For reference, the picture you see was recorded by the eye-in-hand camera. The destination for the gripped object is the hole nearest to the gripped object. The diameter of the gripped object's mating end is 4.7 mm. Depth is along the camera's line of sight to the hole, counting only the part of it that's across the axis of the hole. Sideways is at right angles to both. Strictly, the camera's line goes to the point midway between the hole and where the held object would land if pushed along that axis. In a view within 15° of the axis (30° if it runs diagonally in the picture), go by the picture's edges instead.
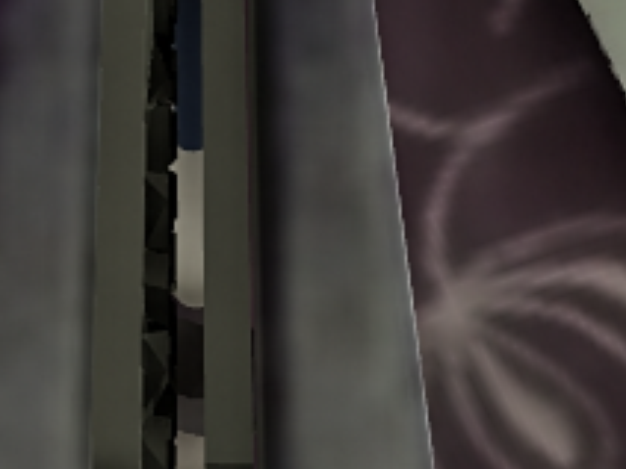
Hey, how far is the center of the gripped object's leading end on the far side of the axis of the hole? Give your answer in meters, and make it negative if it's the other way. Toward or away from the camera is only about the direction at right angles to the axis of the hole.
+0.0034

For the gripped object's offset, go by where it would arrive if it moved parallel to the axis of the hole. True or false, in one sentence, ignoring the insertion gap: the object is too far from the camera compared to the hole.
True, it is too far from the camera.

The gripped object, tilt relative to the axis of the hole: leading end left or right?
right

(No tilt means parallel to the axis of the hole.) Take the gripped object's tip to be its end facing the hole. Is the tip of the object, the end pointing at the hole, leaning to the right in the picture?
Yes

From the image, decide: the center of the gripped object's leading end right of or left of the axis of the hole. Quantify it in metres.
0.0014 m left
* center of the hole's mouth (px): [187, 358]
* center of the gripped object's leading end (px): [196, 298]
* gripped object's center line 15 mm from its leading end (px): [192, 137]
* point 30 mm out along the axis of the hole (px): [372, 41]
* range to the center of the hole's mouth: 18.1 cm
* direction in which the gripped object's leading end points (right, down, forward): [0.07, 0.80, 0.59]
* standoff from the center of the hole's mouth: 0.0016 m
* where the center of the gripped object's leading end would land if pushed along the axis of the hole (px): [187, 314]
